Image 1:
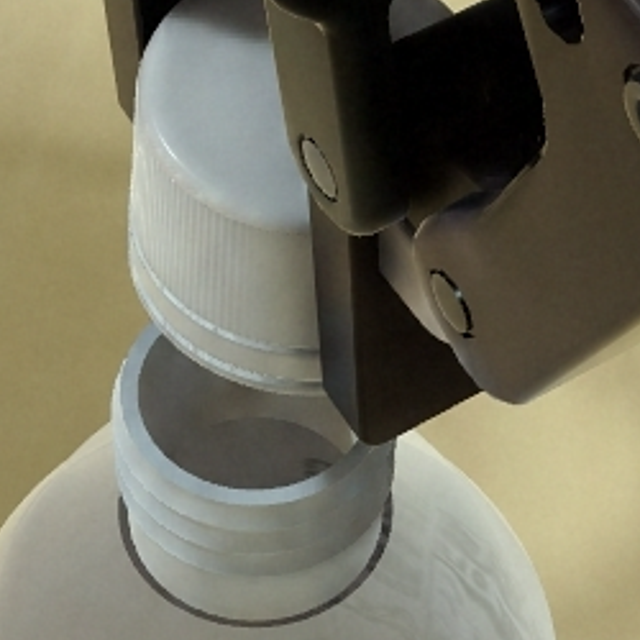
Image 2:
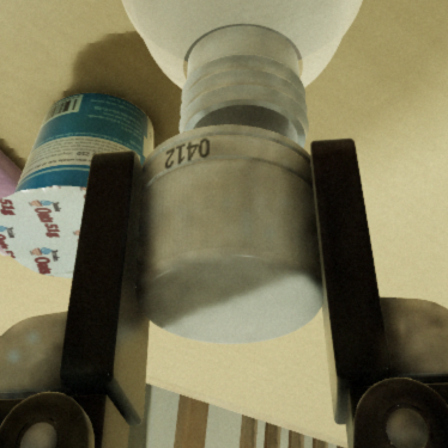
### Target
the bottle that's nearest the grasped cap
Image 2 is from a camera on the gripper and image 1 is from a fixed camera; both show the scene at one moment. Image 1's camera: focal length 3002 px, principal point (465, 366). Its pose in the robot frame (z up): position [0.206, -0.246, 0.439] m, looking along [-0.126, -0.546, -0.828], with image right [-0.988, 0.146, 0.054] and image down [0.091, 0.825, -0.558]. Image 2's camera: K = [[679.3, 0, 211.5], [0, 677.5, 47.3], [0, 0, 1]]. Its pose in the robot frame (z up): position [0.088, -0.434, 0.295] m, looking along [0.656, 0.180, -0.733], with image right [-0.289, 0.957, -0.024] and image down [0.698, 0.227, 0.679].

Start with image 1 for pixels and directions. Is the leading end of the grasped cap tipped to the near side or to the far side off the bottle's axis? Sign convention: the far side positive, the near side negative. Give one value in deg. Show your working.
If it were straight, the grasped cap would be seen about 36° from end-on
It's seen about 36° from end-on
Its back end leans 36 - 36 = 0°
Final answer: 0
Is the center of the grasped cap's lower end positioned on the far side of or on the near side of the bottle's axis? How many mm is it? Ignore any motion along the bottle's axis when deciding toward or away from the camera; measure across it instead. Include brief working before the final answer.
Image 1: leading end at (310, 246), bottle at (255, 390)
Image 2: leading end at (229, 182), bottle at (243, 140)
Let g be the gap along the axis, d the offset away from image 1's camera, and s the offset to the right in image 1
s ≈ 4.9 mm
In image 1 it looks 12.8 mm out along the axis: 0.55 g + 0.83 d - 0.01 s = 12.8
In image 2 it looks 7.4 mm out along the axis: 0.77 g - 0.28 d - 0.57 s = 7.4
Solving: g = 15.2 mm, d = 5.4 mm
Final answer: Far side, 5.4 mm
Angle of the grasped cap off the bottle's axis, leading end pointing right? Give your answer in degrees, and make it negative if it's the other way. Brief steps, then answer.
Leading end at (310, 246)
10 mm back along its center line: (311, 179)
If it were straight, that would be at (311, 178)
The difference has a component of 0.2 px right
At about 11.53 px/mm, that's 0.2 / 11.53 = 0.0 mm
Its back end leans asin(0.0 / 10) = 0° that way
Final answer: 0
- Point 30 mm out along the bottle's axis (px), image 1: (253, 194)
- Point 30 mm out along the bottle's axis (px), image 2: (245, 276)
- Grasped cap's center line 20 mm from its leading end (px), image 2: (229, 285)
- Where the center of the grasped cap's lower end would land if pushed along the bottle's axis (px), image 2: (229, 118)
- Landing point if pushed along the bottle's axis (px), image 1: (308, 341)
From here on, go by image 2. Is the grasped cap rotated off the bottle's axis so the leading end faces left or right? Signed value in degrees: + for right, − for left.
0
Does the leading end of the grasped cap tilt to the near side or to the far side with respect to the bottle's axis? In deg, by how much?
0°
